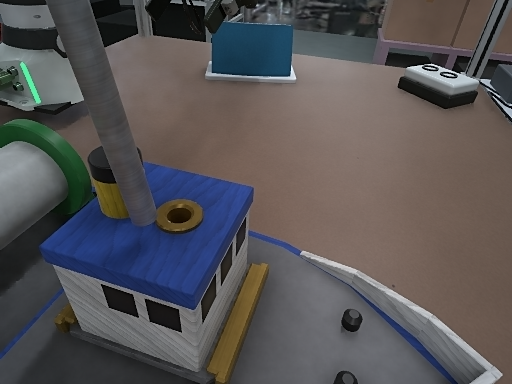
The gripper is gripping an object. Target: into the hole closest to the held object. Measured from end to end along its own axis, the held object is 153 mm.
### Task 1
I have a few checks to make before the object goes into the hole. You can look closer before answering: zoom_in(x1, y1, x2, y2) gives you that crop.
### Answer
zoom_in(80, 150, 220, 290)
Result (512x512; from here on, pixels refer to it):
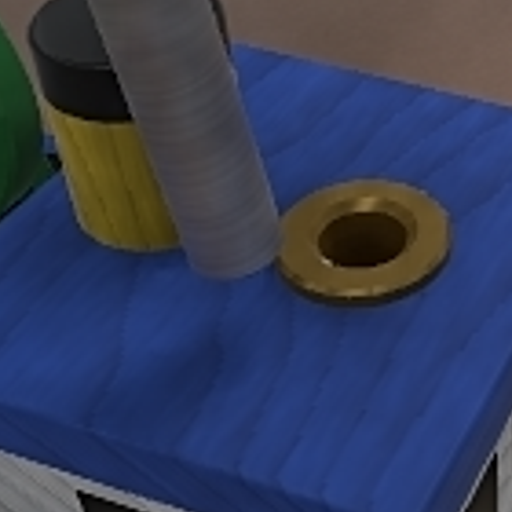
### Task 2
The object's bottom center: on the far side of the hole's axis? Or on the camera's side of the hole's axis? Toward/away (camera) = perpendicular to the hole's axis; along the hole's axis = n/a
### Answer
Camera's side
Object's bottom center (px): [242, 262]
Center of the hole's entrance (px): [362, 231]
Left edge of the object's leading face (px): [198, 273]
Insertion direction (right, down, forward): [-0.05, 0.80, 0.60]
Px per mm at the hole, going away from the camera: 6.7
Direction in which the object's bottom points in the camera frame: [0.07, 0.79, 0.61]
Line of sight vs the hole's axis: 50 degrees
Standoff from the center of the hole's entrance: 6 mm
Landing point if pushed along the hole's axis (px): [252, 312]
